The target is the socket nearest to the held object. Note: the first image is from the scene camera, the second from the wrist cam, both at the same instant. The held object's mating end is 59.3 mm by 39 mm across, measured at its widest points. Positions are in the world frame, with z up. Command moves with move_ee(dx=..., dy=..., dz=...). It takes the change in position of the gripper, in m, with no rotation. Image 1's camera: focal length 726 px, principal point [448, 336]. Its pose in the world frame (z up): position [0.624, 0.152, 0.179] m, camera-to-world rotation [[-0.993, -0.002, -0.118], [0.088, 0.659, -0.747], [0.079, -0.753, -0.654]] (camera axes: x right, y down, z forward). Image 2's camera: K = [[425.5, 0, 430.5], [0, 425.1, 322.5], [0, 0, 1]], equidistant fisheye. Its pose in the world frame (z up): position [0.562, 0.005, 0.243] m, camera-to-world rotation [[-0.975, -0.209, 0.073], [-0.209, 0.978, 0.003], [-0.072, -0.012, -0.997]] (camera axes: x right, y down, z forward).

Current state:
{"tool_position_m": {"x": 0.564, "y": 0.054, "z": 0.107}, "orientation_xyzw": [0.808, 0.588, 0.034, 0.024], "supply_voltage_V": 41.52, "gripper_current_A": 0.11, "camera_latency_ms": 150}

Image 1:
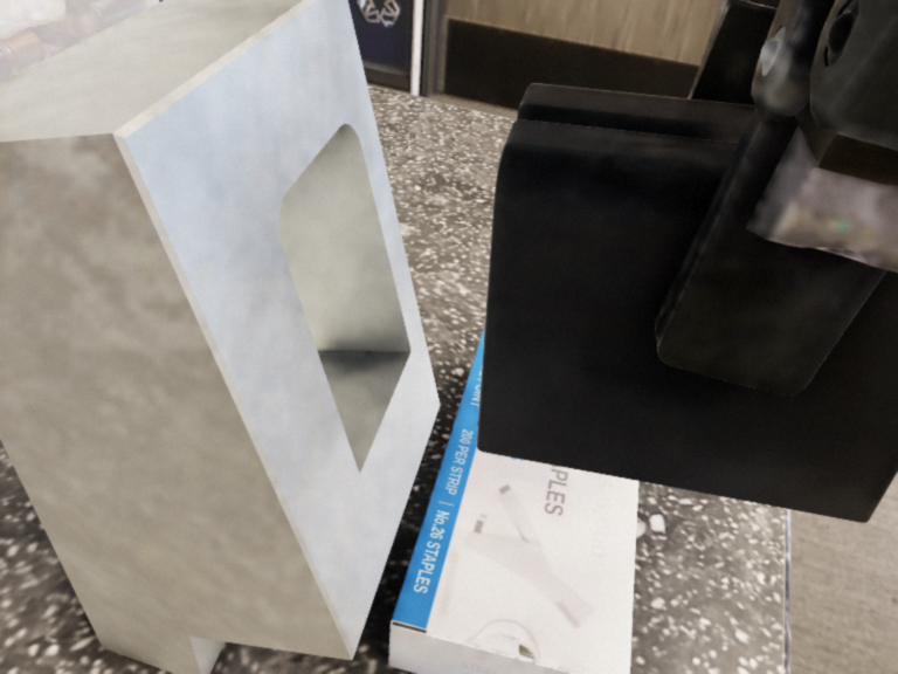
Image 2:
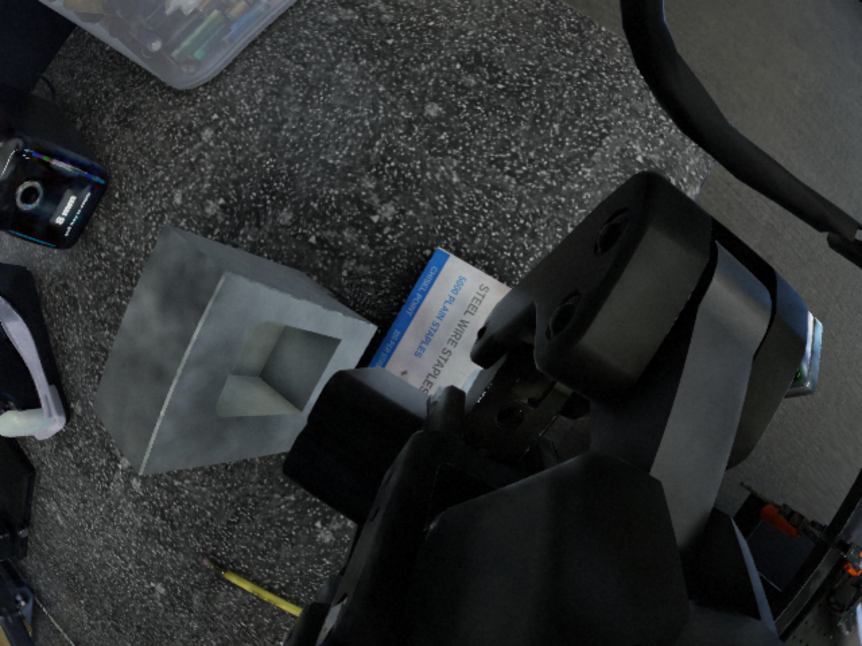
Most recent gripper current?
0.11 A
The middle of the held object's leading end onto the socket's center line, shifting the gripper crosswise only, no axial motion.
move_ee(dx=-0.001, dy=0.002, dz=-0.005)
